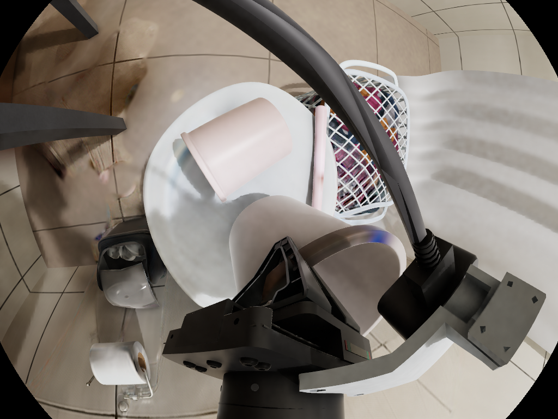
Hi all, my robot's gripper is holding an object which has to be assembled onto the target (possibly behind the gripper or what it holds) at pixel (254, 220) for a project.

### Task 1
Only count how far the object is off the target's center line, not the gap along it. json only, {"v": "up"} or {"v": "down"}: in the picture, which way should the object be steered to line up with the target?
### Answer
{"v": "up"}

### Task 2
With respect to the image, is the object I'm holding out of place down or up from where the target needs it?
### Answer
down

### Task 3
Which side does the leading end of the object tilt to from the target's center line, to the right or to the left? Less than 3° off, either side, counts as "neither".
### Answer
neither

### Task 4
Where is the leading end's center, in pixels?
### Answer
[273, 237]

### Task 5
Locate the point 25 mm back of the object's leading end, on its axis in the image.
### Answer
[279, 245]

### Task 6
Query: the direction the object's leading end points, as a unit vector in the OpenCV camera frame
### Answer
[-0.37, -0.35, 0.86]

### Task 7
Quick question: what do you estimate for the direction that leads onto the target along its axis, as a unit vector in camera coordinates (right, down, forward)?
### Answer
[-0.38, -0.33, 0.86]

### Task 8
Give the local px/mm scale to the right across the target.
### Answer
0.6

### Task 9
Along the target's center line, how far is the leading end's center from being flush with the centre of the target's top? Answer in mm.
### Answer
Can't tell exactly at this size: probably 57 to 96 mm. A closer look would help.

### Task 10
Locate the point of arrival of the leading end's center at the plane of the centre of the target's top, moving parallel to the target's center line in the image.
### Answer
[260, 222]
